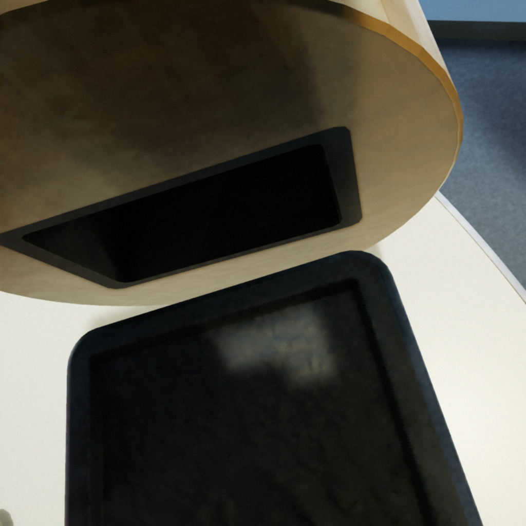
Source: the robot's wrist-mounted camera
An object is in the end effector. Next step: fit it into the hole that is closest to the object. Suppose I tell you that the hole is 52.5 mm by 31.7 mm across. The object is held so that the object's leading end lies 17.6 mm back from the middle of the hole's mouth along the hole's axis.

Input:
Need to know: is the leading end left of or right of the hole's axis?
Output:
Right

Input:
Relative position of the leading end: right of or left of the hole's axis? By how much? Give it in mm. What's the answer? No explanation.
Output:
6 mm right

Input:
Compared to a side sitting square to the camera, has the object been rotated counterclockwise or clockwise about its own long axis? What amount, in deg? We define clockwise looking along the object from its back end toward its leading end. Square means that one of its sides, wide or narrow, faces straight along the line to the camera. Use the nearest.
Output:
16° counterclockwise

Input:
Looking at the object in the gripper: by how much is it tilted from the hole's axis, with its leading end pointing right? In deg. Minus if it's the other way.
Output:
-1

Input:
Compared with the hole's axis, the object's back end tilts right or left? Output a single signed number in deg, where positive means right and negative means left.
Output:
1

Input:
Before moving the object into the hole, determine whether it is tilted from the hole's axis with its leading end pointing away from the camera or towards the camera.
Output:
Away

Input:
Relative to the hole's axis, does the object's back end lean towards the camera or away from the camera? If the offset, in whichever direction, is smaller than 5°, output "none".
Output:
Towards

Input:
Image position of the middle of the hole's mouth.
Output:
(199, 229)

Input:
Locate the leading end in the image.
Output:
(243, 314)

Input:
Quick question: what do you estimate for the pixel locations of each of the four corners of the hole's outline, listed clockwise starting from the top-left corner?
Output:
(16, 237), (322, 139), (343, 223), (123, 284)

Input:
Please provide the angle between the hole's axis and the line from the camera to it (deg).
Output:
64

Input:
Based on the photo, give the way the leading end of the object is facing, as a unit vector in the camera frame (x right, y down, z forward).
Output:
[-0.19, -0.87, 0.45]

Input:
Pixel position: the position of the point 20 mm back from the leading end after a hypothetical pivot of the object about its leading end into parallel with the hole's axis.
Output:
(263, 434)

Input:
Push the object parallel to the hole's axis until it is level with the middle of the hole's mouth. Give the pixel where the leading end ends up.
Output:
(228, 225)
